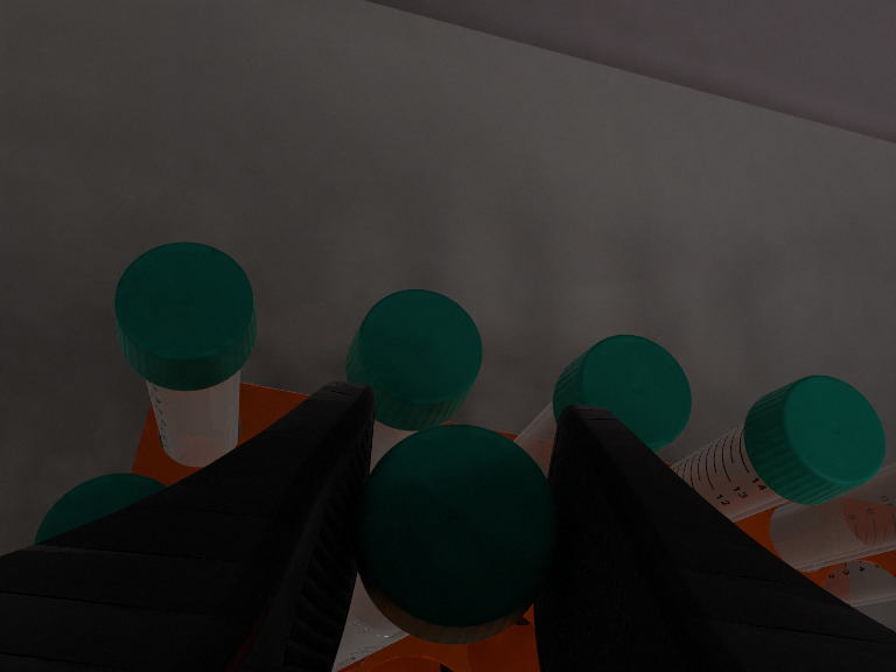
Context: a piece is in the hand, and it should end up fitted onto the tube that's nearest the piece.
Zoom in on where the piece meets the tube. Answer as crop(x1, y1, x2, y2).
crop(230, 302, 600, 672)
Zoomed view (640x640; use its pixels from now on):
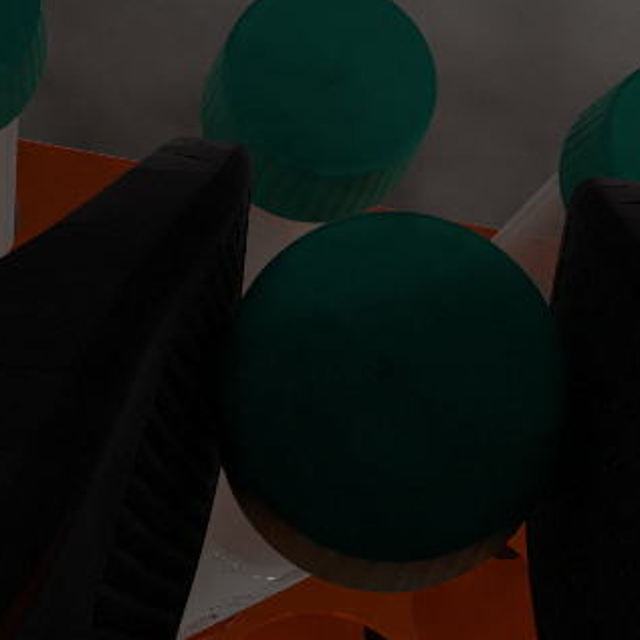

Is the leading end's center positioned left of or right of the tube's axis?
right

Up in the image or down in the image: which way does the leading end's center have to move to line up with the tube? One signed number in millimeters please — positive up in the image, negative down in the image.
0

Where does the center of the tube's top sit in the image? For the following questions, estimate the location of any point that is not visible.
(275, 472)

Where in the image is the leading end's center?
(385, 413)

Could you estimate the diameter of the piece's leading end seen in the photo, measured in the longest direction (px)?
344

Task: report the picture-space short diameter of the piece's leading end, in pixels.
336

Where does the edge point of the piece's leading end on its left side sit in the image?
(216, 412)

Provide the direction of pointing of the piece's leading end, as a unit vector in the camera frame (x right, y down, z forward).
[-0.04, 0.42, 0.91]

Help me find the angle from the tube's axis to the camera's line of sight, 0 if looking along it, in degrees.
12.8

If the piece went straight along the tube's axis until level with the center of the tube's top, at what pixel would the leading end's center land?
(306, 477)

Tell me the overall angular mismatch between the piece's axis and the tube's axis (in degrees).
10.9
